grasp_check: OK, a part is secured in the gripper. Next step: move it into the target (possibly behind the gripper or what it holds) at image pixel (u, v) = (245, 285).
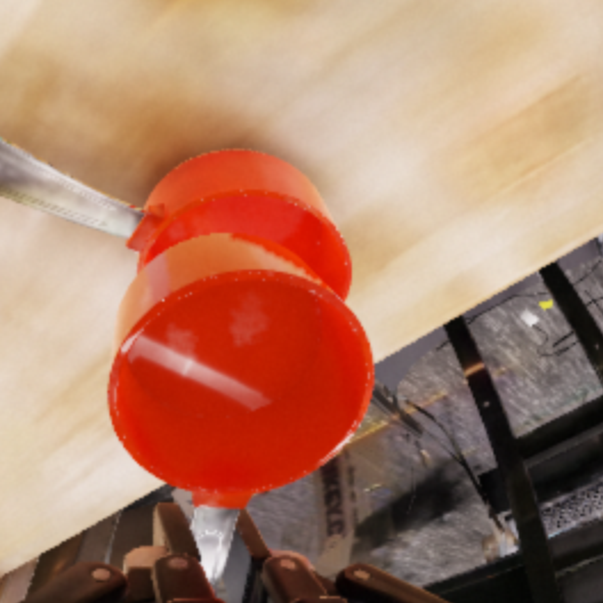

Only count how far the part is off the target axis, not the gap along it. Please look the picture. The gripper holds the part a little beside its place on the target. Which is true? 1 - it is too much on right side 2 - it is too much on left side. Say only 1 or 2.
2
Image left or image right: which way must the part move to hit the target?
Image right
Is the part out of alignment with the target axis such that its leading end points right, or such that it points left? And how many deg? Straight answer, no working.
Left, 7 degrees
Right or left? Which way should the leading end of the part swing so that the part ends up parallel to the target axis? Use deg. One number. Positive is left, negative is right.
-7
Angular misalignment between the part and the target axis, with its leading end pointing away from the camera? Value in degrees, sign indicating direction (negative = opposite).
15
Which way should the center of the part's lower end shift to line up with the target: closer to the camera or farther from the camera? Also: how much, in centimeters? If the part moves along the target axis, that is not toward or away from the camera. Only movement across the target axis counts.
Farther, 1.2 cm
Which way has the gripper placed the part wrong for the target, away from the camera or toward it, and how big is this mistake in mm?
Toward the camera, 12 mm.
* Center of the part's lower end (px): (223, 333)
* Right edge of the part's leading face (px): (326, 316)
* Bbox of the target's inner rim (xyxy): [142, 195, 345, 355]
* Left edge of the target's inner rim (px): (144, 299)
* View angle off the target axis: 39 degrees
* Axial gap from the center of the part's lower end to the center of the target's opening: 3.5 cm
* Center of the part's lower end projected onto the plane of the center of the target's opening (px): (214, 261)
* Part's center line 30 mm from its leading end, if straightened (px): (232, 419)
